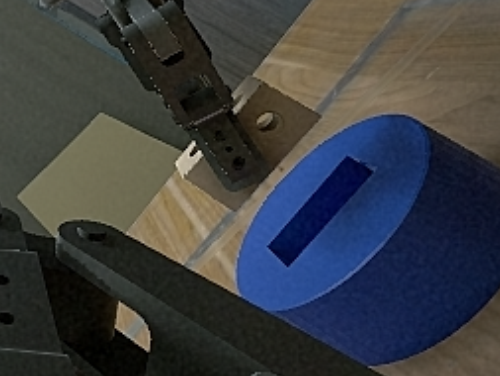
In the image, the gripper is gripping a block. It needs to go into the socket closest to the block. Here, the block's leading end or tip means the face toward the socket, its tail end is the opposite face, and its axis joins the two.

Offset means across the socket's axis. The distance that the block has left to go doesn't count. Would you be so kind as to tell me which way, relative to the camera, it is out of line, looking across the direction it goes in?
Toward the camera

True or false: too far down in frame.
False

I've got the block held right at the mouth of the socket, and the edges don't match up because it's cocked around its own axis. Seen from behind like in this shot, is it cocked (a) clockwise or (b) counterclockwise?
a
